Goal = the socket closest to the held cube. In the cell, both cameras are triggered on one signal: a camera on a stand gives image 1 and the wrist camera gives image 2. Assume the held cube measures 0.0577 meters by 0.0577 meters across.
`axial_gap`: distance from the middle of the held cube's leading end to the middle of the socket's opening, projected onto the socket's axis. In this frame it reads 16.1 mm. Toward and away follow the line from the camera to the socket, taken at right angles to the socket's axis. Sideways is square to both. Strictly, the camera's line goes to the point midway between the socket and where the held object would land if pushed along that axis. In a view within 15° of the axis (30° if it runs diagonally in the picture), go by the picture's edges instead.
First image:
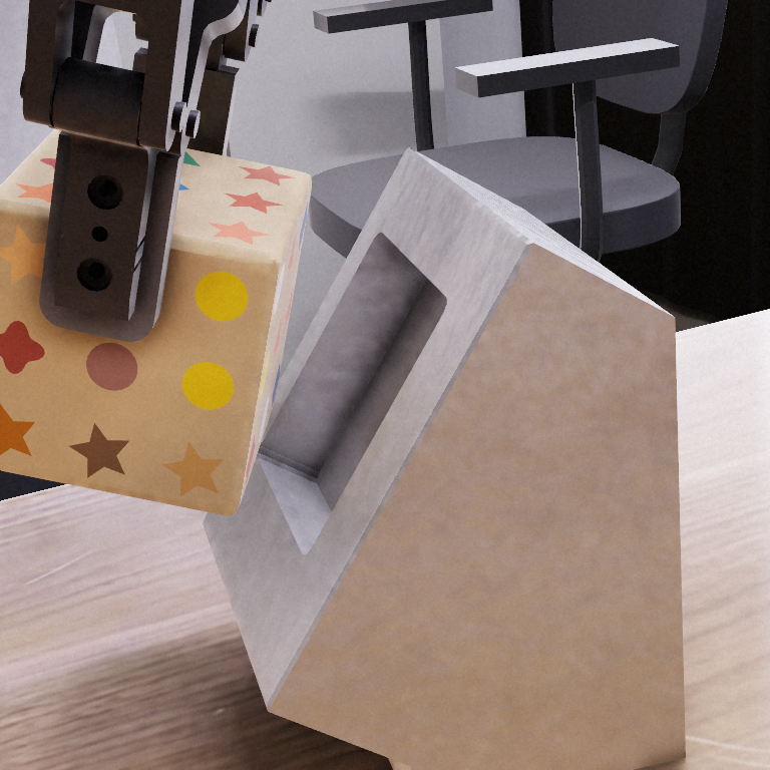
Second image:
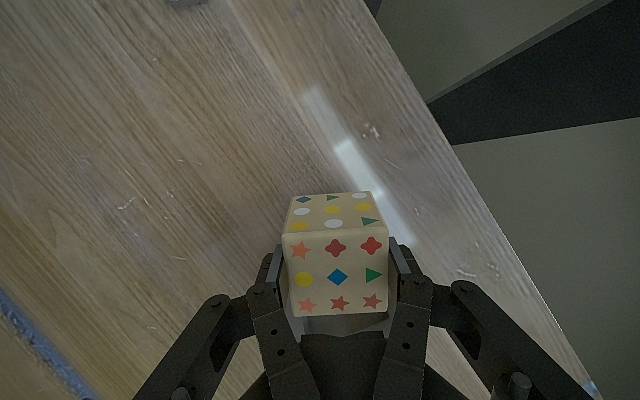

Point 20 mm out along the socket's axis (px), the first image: (261,345)
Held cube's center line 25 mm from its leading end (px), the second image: (335,253)
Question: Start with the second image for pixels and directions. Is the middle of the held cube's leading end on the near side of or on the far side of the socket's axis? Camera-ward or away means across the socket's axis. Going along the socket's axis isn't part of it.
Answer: Near side
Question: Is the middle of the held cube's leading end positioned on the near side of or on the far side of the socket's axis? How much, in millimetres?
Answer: 2.4 mm to the near side
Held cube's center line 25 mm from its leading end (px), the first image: (160,316)
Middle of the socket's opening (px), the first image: (344,384)
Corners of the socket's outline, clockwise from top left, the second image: (293,277), (359,249), (391,317), (308,351)
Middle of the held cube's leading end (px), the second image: (337,284)
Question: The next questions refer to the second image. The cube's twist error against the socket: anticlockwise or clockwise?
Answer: The twist error is clockwise.
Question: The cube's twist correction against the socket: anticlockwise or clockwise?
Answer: The twist correction is anticlockwise.
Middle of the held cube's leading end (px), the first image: (277,339)
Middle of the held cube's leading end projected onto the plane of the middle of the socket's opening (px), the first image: (343,370)
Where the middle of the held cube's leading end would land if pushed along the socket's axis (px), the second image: (343,294)
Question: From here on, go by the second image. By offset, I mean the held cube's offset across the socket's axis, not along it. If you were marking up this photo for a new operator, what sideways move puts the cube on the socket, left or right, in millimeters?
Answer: Left, 4.4 mm
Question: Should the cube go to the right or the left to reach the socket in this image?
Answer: The left
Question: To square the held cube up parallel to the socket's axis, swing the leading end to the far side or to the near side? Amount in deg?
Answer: 15.3° to the far side
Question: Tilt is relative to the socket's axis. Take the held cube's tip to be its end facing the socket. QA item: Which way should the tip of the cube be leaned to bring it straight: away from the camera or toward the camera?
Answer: The tip should be leaned 15.3° away from the camera.
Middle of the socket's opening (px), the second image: (336,295)
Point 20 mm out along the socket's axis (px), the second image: (329,282)
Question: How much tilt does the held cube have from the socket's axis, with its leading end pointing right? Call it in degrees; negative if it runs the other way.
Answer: -19.7
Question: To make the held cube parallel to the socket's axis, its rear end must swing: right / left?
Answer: Left
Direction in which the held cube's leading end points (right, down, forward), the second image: [0.08, 0.92, 0.38]
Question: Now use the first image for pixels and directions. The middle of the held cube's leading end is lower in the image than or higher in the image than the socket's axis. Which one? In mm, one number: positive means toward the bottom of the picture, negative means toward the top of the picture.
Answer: -2.5
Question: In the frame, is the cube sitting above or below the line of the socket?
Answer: Above
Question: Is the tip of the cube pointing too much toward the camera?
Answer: Yes
